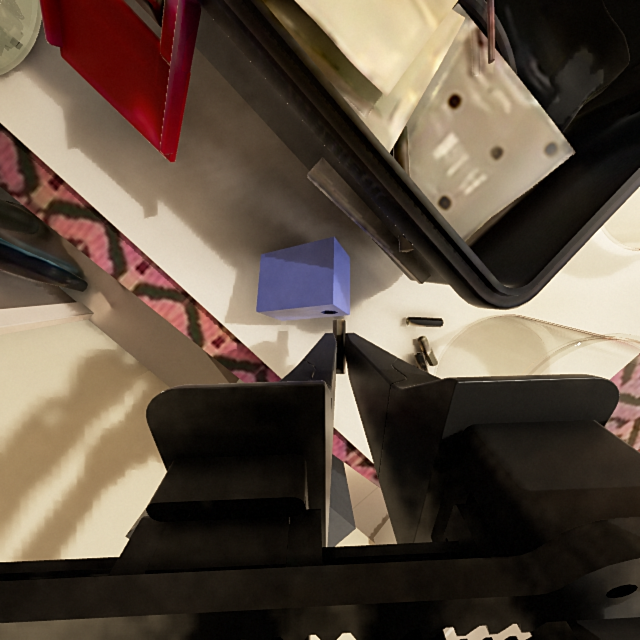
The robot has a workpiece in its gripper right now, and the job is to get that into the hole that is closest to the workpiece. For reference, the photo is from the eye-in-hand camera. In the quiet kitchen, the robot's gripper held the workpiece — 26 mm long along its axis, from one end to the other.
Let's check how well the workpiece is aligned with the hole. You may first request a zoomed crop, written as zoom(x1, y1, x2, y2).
zoom(280, 300, 390, 410)
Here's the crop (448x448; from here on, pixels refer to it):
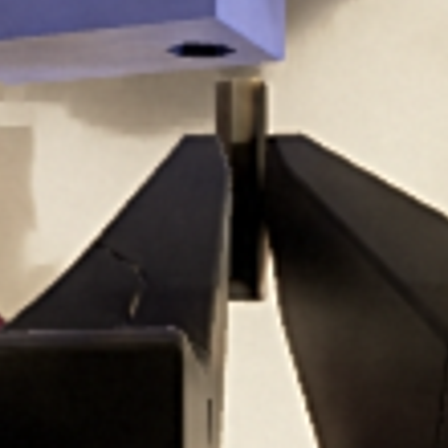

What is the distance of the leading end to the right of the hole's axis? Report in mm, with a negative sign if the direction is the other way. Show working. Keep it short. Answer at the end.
Leading end at (241, 80), hole at (200, 50)
Gap along the axis ≈ 2.6 mm
Pushed straight in, it lands at (241, 59)
Its miss has a component of 40.9 px to the right
Scale that way ≈ 8.39 px/mm
Offset = 40.9 / 8.39 = 4.9 mm
Answer: 4.9
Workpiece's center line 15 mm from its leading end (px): (241, 205)
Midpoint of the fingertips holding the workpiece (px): (233, 177)
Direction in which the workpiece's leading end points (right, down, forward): [0.02, -0.98, 0.18]
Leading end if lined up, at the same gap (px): (200, 72)
